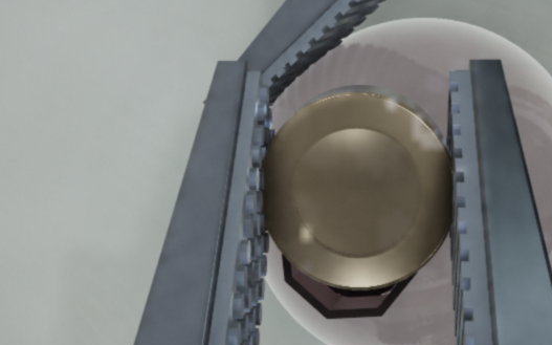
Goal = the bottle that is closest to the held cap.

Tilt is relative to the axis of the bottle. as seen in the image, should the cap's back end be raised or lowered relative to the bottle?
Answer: it should be raised.
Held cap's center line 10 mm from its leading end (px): (358, 186)
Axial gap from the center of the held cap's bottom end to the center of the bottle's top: 2.6 mm
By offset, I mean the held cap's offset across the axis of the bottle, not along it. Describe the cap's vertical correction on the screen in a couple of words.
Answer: Move it down
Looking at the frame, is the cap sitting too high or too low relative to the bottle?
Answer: Too high
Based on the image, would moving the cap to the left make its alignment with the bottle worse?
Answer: No
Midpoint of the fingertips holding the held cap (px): (359, 125)
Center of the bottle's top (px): (347, 248)
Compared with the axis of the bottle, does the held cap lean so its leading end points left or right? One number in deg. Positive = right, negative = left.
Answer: -9
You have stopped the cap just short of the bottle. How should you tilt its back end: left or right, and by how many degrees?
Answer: Left, 9°
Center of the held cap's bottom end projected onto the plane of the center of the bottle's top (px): (364, 173)
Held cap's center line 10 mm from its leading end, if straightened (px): (347, 183)
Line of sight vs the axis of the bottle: 17°
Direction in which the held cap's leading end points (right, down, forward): [0.08, 0.00, 1.00]
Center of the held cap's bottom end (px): (361, 175)
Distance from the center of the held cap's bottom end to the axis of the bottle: 12.6 mm
